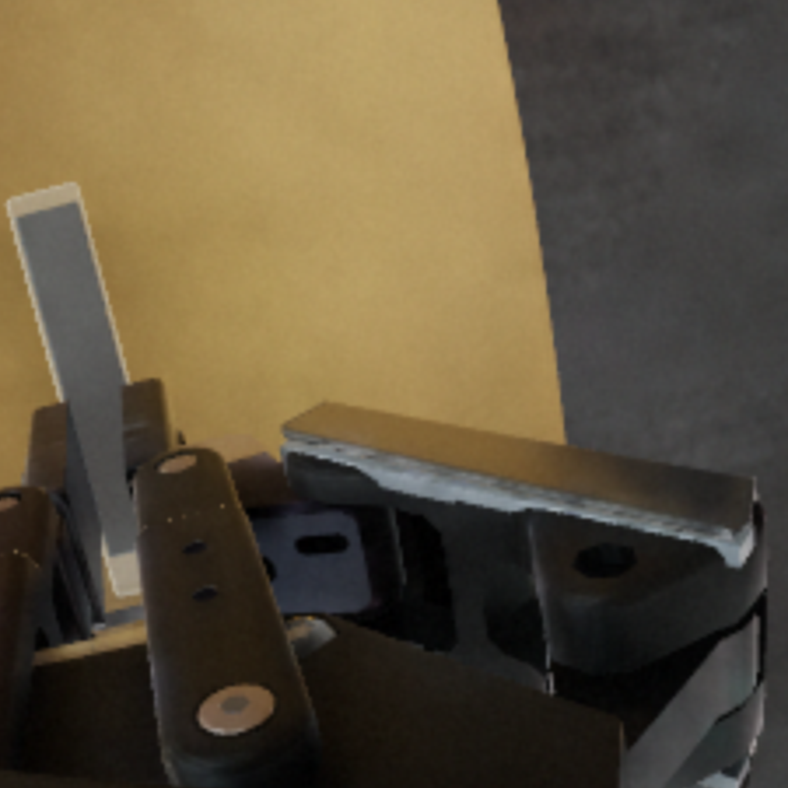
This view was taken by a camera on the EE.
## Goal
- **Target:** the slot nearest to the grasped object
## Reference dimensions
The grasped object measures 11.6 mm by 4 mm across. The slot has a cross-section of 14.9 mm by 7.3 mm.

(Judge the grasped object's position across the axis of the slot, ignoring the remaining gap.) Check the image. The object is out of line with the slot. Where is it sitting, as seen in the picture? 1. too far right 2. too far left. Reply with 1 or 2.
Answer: 1

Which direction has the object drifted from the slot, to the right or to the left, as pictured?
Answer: It has drifted to the right.
